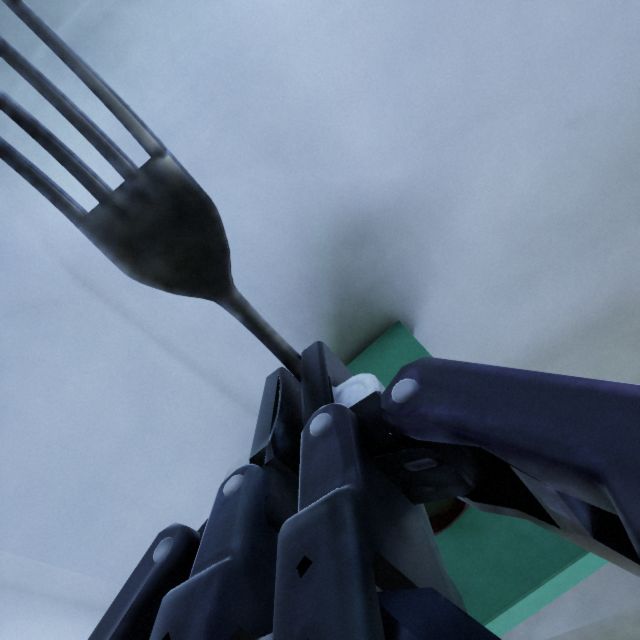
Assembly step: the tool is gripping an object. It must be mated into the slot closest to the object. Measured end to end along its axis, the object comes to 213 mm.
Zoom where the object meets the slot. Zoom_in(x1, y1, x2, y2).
zoom_in(390, 470, 510, 590)
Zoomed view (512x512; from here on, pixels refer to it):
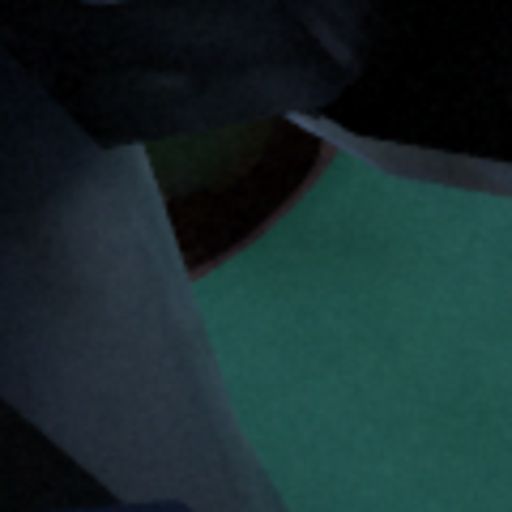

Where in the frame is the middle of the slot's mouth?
[225, 203]

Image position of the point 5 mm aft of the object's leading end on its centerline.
[217, 150]

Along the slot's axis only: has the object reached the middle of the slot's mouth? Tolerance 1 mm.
yes

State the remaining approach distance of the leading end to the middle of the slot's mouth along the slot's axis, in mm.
1 mm

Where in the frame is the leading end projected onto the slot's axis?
[221, 200]

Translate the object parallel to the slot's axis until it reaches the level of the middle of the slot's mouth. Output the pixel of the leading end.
[244, 175]

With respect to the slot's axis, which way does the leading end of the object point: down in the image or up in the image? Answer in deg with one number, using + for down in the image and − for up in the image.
7

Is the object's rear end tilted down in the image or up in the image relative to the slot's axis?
up

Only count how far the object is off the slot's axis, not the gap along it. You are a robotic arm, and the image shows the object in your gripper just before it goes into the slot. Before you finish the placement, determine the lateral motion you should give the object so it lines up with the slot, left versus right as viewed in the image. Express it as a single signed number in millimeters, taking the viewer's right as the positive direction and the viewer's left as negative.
-3 mm

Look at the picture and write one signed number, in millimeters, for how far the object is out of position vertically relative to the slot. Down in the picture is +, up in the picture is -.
-2 mm

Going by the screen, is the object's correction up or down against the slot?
The correction is down on the screen.
